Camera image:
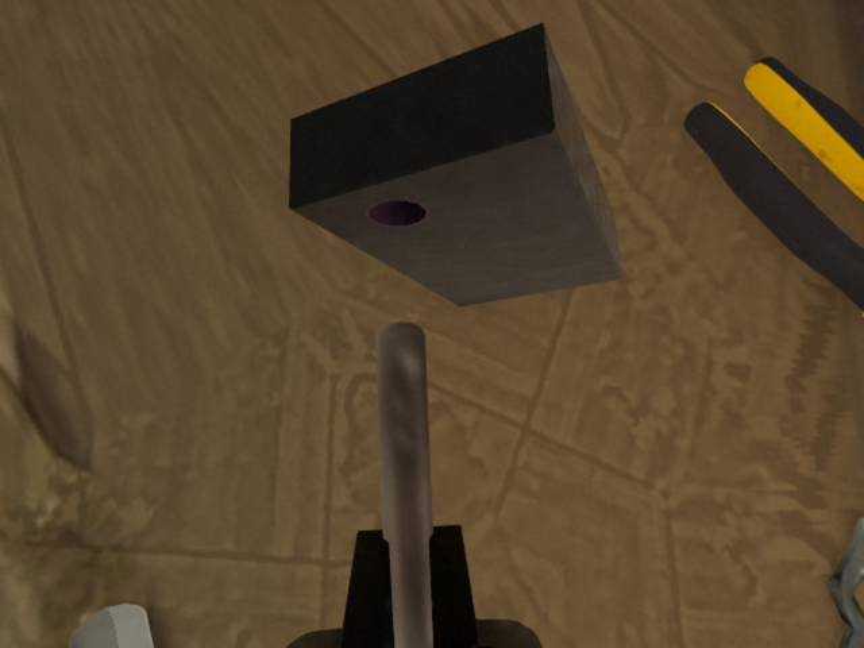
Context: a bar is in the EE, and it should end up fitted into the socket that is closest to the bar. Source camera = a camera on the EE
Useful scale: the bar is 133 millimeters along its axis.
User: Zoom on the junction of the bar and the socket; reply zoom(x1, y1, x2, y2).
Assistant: zoom(200, 80, 610, 490)
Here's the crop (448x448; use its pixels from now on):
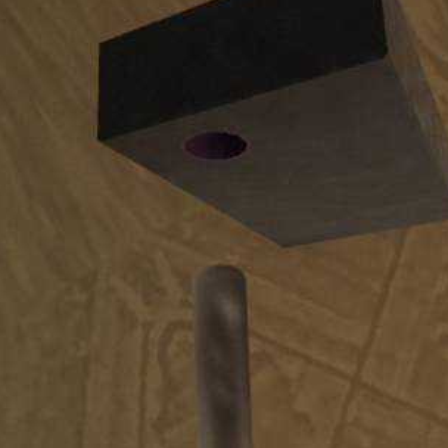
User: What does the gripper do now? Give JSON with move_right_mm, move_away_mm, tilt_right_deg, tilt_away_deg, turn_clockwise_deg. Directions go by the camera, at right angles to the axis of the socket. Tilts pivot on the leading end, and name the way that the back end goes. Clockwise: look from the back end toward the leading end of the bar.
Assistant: {"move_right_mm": 0.5, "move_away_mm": -2.4, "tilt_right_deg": -1, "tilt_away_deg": -12, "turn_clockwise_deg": 0}
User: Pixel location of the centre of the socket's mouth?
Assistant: [216, 146]
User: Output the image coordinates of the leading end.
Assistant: [217, 263]
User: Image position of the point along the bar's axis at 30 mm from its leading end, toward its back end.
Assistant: [224, 400]
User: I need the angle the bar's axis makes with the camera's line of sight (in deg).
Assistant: 88°
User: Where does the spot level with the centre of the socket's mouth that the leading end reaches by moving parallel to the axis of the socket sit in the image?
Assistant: [214, 151]
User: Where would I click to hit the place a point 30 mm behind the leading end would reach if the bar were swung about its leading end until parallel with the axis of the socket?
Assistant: [222, 402]
